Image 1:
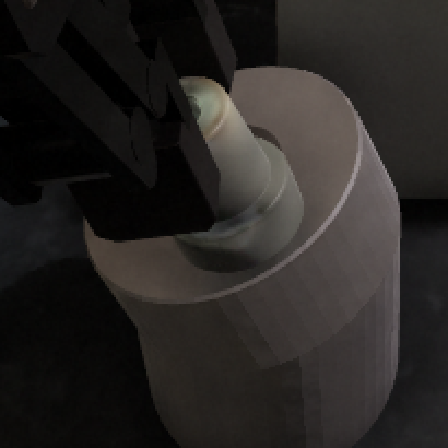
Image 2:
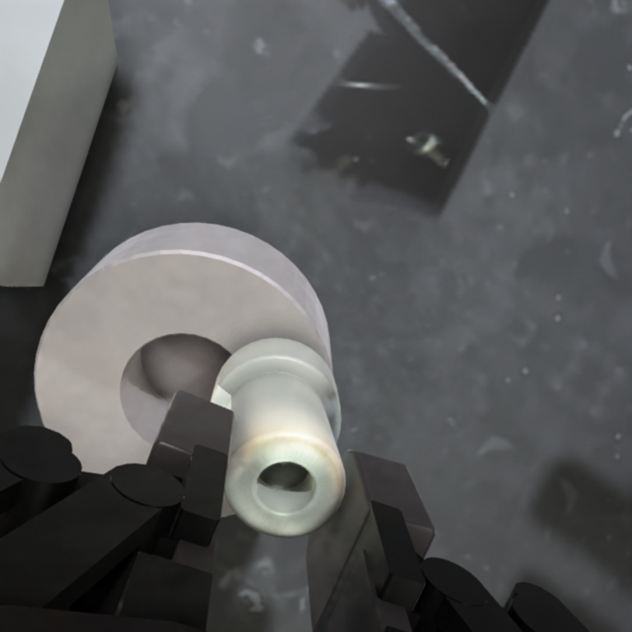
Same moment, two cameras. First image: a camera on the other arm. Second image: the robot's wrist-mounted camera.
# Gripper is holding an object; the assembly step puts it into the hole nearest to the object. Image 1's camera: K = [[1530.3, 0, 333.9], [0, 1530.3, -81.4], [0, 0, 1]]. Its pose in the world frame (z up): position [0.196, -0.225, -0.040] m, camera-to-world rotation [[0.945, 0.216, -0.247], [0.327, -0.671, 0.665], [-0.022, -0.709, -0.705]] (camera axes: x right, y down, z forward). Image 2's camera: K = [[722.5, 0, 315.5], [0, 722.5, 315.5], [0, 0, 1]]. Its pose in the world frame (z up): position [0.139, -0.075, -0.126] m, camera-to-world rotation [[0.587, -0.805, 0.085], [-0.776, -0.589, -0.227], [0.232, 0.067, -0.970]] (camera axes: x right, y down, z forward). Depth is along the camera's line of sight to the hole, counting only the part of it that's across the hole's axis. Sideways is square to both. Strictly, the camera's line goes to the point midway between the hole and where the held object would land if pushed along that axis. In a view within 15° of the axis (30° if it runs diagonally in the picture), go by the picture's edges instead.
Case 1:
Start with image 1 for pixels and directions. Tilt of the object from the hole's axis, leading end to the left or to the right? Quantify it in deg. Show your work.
Leading end at (240, 221)
20 mm back along its center line: (202, 132)
If it were straight, that would be at (187, 136)
The difference has a component of 14.4 px to the right
At about 6.89 px/mm, that's 14.4 / 6.89 = 2.1 mm
Its back end leans asin(2.1 / 20) = 6° that way, so its leading end points to the left
Final answer: left, 6 deg
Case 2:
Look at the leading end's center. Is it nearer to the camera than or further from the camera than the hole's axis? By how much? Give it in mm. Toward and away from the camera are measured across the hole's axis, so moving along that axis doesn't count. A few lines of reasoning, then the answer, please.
Image 1: leading end at (240, 221), hole at (219, 175)
Image 2: leading end at (275, 398), hole at (184, 395)
Let g be the gap along the axis, d the offset away from image 1's camera, and s the offset to the right in image 1
s ≈ -1.0 mm
In image 1 it looks -7.8 mm out along the axis: 0.75 g + 0.66 d = -7.8
In image 2 it looks 13.8 mm across the axis (right is positive): -0.88 d - 0.47 s = 13.8
Solving: g = 2.9 mm, d = -15.1 mm
Final answer: nearer, 15.1 mm
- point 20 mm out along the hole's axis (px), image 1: (169, 92)
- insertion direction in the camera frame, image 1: [0.35, 0.74, 0.58]
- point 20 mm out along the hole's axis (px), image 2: (162, 459)
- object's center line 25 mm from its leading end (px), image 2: (273, 466)
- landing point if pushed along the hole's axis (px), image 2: (276, 390)
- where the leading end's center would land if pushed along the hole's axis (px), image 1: (247, 233)
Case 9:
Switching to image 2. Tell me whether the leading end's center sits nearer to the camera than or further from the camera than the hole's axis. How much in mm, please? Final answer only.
nearer, 4.3 mm
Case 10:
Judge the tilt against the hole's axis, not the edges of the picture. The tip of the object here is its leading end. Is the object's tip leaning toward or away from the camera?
It's leaning away from the camera.
